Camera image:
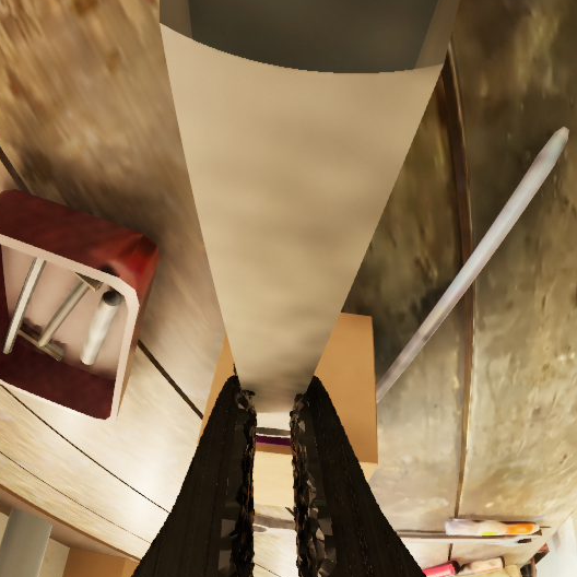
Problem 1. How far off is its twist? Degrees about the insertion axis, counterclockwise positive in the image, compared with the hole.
+2
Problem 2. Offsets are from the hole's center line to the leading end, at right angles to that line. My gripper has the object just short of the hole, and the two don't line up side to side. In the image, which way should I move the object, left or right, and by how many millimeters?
Right, 6.4 mm
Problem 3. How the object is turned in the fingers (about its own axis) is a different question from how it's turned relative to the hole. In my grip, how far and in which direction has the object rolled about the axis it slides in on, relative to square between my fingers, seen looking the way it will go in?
6° clockwise
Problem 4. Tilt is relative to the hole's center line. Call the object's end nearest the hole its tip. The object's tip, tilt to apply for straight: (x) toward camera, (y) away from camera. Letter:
x
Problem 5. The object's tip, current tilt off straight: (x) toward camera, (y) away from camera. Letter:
y
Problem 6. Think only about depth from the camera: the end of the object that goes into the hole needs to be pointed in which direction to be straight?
Toward the camera
